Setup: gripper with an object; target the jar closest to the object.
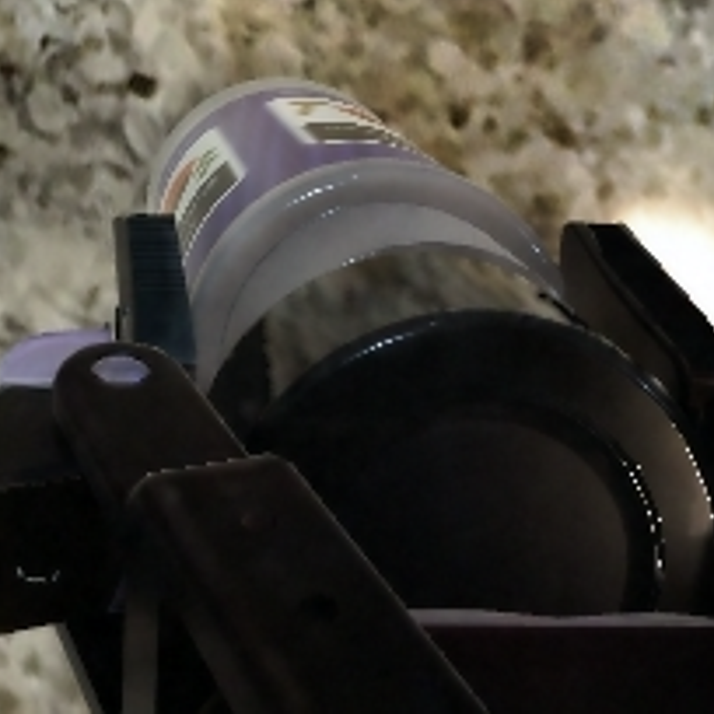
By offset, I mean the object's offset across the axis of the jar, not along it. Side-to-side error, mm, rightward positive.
-2.8 mm

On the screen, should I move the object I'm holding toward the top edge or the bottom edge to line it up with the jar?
top

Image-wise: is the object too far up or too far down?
Too far down

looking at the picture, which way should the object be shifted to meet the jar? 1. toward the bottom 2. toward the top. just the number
2
